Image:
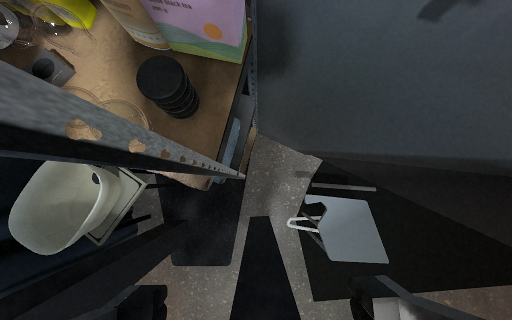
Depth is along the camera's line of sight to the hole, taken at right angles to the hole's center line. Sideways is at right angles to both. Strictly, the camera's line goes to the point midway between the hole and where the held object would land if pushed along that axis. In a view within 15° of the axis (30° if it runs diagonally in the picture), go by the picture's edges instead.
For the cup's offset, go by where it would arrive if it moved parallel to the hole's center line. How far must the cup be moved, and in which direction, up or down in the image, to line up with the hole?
34 mm down
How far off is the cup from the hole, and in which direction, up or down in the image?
34 mm up
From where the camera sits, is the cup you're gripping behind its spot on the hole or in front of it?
In front
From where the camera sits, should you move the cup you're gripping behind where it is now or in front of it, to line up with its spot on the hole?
Behind
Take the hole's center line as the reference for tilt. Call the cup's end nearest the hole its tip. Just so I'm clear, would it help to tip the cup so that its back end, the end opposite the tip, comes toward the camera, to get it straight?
Yes
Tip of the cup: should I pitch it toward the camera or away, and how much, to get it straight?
Away, 5°
